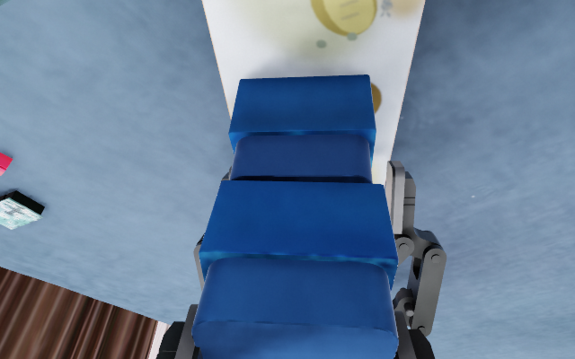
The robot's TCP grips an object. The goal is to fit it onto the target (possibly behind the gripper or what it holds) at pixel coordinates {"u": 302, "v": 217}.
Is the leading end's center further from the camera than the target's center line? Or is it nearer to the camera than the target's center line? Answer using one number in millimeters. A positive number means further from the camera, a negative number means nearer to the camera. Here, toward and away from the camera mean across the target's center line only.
+2.1
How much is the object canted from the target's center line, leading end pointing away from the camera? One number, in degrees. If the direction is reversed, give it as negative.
+13
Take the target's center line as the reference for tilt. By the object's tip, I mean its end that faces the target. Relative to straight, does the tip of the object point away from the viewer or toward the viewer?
away
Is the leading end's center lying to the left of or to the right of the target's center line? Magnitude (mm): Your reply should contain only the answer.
0.2 mm left
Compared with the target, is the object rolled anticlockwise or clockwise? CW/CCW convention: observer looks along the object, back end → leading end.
Clockwise
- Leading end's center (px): (300, 239)
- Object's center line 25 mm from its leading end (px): (298, 286)
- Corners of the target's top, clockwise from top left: (223, 176), (375, 175), (365, 250), (248, 249)
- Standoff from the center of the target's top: 10.0 mm
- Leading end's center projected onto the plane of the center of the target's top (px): (301, 220)
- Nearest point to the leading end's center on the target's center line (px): (301, 236)
